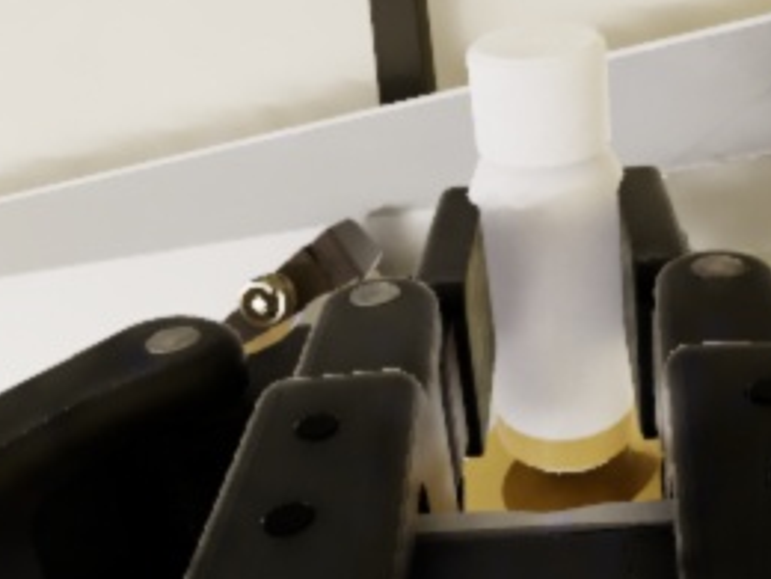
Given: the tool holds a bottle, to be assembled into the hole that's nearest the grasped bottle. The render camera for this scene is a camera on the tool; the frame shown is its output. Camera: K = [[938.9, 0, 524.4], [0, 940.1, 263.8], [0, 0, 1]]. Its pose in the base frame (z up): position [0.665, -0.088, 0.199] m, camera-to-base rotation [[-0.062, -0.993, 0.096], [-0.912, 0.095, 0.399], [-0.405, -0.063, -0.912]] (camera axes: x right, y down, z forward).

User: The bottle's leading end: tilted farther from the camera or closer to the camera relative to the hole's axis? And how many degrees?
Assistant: Farther, 7 degrees
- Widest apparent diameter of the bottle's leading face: 131 px
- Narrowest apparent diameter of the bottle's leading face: 85 px
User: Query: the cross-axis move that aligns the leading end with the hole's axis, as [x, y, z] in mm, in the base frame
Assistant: [-0.1, 0.2, 0.1]
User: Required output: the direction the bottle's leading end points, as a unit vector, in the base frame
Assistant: [-0.82, 0.20, -0.53]
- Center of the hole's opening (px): [579, 468]
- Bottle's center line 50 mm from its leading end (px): [543, 137]
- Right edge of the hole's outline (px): [657, 436]
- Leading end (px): [567, 433]
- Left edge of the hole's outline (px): [502, 500]
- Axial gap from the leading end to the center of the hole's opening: 7 mm
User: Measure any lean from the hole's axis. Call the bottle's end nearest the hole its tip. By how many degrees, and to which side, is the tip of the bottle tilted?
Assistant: 14° to the left
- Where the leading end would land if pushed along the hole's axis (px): [581, 467]
